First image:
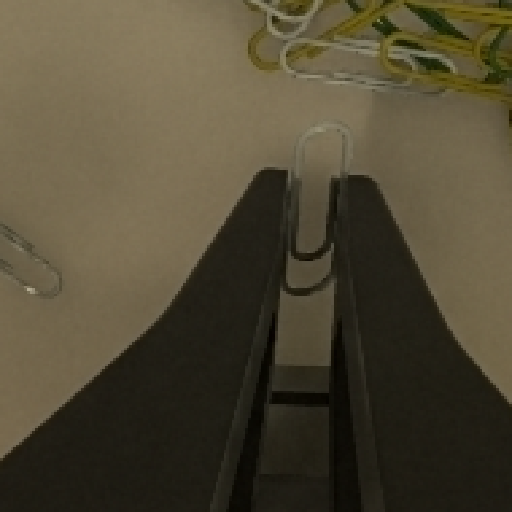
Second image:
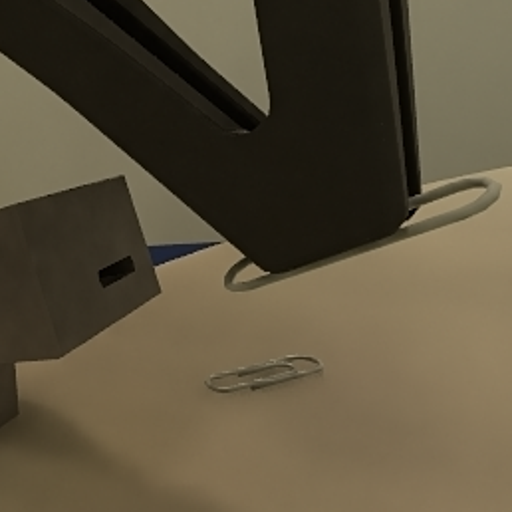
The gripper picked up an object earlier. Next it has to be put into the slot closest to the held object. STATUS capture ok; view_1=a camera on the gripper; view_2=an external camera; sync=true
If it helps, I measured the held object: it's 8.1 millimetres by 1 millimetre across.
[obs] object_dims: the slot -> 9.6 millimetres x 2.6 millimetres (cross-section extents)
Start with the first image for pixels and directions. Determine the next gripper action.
Swing the object's tail end 10° further from the camera, pivoting on its leading end. Turn it 18° clockwise, as seen from its tail end. Move the object 0.7 mm to the left and 3.7 mm nearer to the camera. Then guide it straight in.

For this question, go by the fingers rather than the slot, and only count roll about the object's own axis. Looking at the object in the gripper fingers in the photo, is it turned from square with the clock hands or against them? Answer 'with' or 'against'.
against

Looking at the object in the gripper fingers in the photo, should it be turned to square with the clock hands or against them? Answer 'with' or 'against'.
with

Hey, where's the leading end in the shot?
(307, 294)

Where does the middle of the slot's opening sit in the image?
(294, 398)

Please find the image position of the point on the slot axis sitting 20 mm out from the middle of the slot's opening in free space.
(302, 288)

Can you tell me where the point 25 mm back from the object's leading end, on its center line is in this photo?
(318, 150)

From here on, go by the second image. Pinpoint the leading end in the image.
(224, 280)

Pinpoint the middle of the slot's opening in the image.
(117, 271)

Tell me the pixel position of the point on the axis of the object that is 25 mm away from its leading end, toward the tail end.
(448, 200)

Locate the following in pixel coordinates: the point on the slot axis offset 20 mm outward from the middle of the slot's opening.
(249, 245)

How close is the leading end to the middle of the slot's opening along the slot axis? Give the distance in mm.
15.8 mm

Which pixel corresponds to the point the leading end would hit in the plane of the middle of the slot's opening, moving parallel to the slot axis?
(121, 297)

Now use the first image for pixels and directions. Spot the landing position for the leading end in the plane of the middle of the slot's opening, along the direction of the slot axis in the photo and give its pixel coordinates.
(300, 379)
